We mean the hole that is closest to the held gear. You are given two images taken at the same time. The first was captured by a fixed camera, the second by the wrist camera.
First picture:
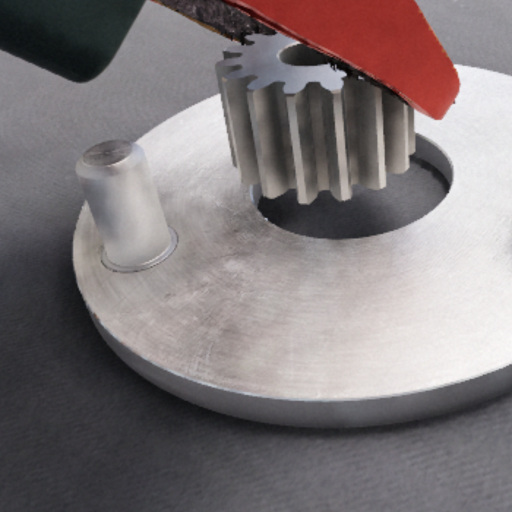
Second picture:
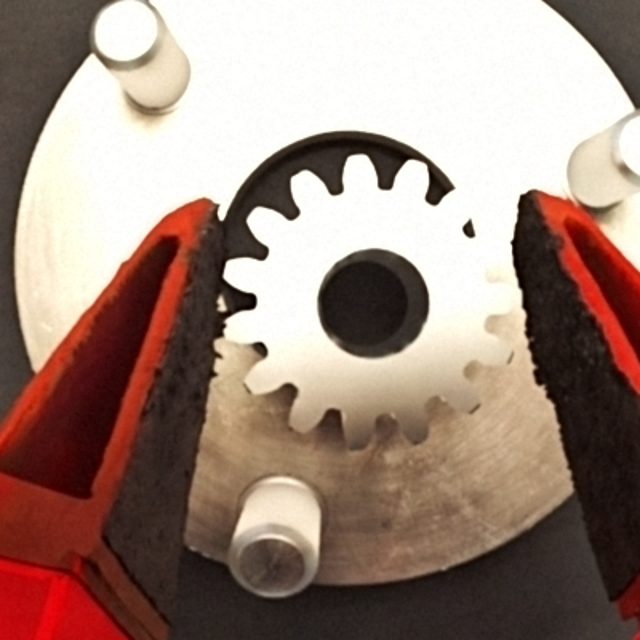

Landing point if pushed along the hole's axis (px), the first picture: (329, 193)

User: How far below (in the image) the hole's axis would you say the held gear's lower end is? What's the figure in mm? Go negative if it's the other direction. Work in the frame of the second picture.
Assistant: 8.7

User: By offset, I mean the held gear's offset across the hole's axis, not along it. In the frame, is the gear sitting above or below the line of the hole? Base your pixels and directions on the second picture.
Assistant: Below
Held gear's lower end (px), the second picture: (364, 303)
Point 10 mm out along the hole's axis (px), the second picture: (350, 254)
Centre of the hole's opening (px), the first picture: (351, 175)
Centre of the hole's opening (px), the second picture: (348, 256)
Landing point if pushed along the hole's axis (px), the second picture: (361, 301)
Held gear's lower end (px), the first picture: (324, 153)

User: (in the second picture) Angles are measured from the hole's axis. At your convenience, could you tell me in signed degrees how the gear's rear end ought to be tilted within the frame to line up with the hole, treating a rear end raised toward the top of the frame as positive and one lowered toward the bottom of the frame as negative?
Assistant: -2.2°

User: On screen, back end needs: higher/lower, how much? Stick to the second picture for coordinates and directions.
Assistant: Lower, 2.2°
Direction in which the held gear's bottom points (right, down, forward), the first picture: [0.08, 0.85, 0.52]
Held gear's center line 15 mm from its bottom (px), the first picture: (318, 95)
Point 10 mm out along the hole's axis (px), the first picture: (347, 140)

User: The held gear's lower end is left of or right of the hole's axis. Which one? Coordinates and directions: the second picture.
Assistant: Right
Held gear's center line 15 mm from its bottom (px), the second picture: (369, 303)
